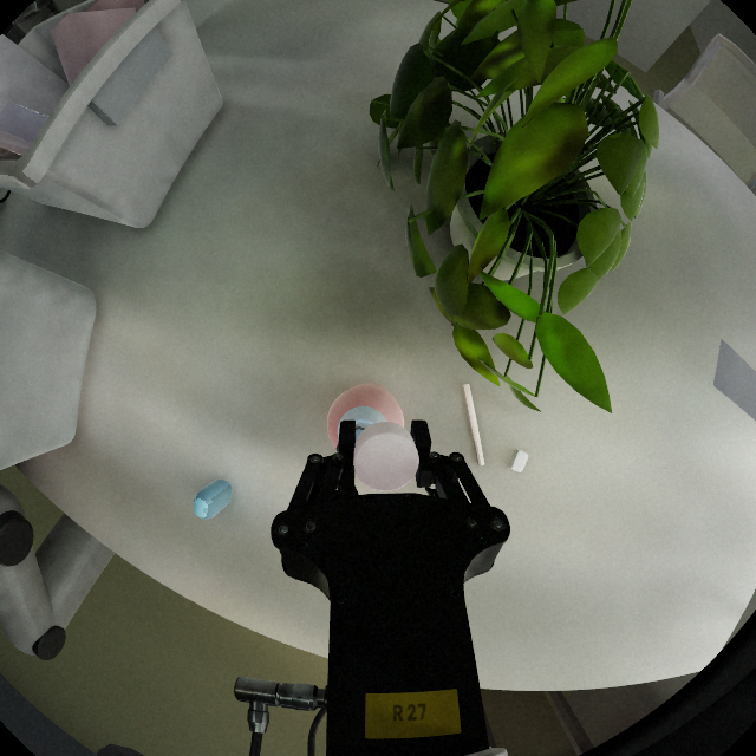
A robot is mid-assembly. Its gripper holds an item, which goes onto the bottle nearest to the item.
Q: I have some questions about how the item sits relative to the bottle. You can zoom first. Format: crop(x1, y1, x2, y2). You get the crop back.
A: crop(280, 360, 460, 540)
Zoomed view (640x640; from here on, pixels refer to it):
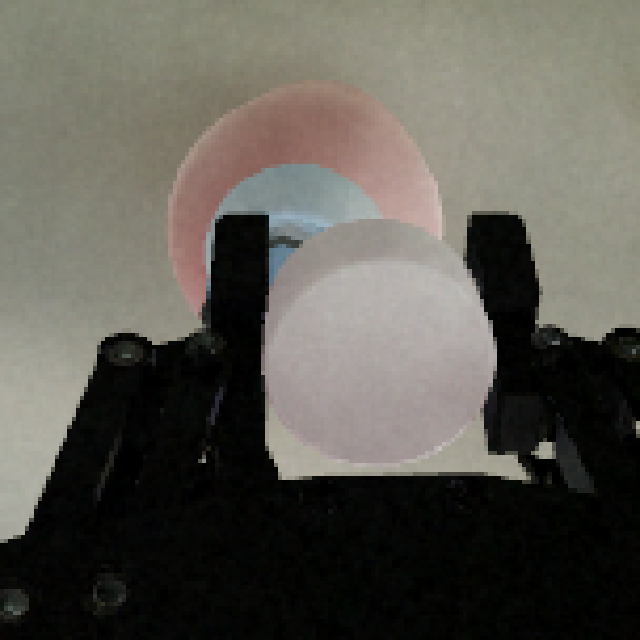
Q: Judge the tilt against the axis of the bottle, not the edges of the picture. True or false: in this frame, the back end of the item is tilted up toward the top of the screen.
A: False
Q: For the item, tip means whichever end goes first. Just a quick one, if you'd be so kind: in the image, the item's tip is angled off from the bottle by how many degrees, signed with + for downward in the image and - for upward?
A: -10°
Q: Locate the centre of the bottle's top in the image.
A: (282, 316)
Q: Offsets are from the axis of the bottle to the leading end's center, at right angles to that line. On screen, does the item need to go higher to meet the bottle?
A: No
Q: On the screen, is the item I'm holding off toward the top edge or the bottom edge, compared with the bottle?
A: top
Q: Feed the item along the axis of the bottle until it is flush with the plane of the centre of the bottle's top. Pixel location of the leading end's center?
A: (371, 304)
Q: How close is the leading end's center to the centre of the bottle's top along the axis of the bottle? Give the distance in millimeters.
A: Unclear from nearly end-on: probably 5 to 25 mm. A side view would settle it.
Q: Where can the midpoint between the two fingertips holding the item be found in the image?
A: (368, 272)
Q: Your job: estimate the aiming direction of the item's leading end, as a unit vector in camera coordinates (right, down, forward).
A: [-0.04, -0.18, 0.98]
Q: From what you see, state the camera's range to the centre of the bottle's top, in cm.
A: 18.7 cm
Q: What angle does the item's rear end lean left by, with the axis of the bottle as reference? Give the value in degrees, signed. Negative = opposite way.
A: -2
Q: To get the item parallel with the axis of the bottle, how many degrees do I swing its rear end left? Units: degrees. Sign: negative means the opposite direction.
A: +2
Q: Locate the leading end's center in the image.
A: (372, 320)
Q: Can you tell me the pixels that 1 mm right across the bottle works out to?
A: 6.7
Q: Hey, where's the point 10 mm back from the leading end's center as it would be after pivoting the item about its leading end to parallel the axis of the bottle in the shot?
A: (374, 336)
